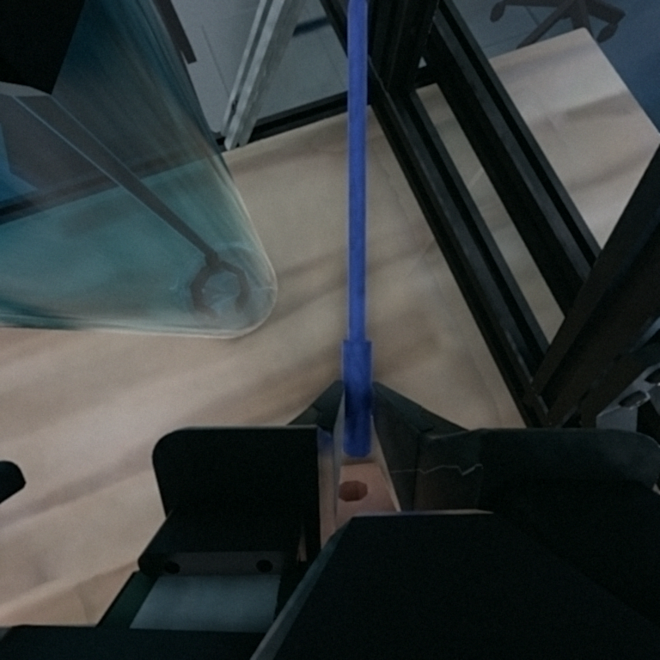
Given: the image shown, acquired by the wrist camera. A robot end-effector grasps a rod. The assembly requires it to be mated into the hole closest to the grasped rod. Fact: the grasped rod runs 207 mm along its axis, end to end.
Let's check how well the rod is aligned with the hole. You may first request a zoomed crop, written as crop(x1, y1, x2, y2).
crop(250, 330, 460, 540)
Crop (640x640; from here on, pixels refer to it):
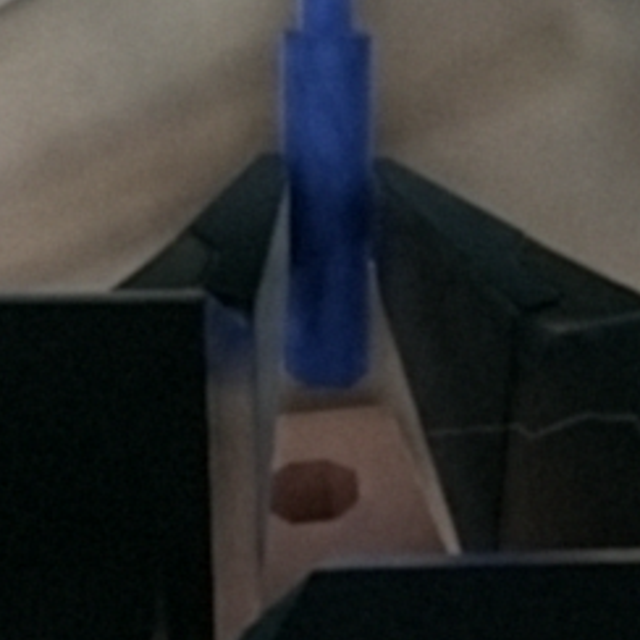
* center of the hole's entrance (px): (310, 489)
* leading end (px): (325, 362)
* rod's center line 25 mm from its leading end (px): (325, 214)
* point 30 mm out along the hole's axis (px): (287, 289)
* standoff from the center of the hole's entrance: 17.0 mm
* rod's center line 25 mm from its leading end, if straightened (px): (306, 206)
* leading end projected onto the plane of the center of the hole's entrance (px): (338, 473)
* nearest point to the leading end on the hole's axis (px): (297, 373)
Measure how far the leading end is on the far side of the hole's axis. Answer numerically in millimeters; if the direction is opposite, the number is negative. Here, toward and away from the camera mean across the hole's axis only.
3.3
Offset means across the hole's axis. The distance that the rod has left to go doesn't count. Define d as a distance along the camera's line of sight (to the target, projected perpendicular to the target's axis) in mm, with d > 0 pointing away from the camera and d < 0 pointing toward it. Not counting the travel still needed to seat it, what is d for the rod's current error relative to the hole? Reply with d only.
3.3
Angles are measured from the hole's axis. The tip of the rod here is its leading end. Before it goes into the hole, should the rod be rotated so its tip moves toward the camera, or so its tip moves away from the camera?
It should be rotated so its tip moves toward the camera.
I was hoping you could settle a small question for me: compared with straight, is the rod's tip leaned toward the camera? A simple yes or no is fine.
No
